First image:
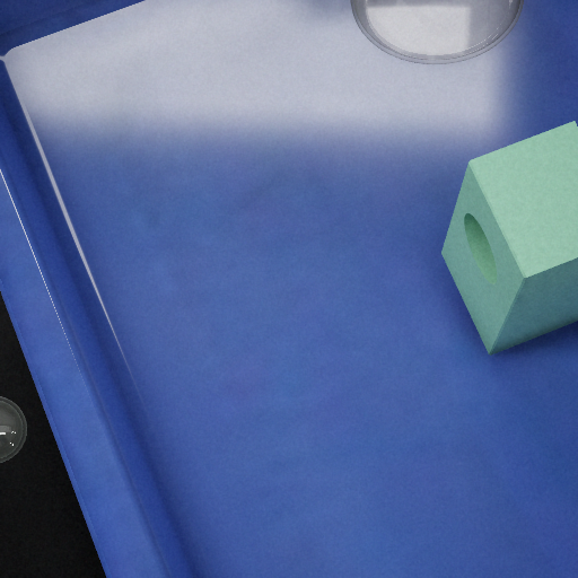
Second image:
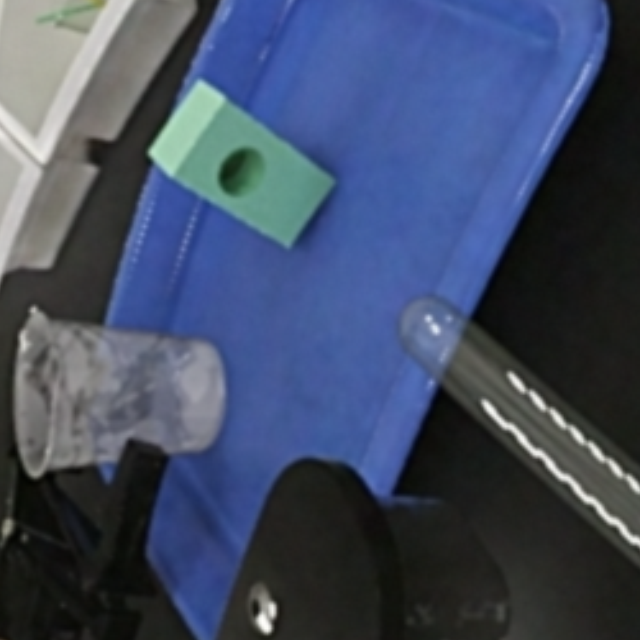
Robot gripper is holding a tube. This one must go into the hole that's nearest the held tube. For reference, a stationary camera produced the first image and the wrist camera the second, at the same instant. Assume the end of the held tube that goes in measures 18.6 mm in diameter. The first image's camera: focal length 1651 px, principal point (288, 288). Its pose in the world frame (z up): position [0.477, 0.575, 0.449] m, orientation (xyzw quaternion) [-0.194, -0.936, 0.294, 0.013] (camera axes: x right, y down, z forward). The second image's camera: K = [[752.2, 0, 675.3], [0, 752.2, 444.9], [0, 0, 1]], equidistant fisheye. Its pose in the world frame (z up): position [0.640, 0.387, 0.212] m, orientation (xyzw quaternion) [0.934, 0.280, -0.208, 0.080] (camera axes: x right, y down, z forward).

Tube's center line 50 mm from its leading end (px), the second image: (531, 421)
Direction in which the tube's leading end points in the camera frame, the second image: [-0.75, -0.63, 0.18]
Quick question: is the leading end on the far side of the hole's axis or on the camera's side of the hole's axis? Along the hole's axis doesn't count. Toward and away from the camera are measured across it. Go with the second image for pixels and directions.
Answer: Camera's side
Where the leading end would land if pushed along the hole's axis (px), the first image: (488, 238)
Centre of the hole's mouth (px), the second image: (242, 172)
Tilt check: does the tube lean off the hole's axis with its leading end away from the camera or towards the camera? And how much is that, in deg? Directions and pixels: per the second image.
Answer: Towards, 10 degrees
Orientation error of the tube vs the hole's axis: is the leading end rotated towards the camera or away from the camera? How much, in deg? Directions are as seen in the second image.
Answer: Towards, 10 degrees
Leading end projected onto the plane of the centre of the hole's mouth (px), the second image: (224, 155)
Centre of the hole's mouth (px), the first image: (480, 248)
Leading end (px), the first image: (24, 417)
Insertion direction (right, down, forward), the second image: [-0.76, -0.56, 0.34]
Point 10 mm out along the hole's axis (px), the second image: (251, 180)
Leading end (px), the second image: (409, 309)
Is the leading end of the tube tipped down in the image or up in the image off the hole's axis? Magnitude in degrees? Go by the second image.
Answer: Up, 3 degrees
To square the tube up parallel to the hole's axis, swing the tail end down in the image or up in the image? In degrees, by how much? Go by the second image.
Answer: Up, 3 degrees
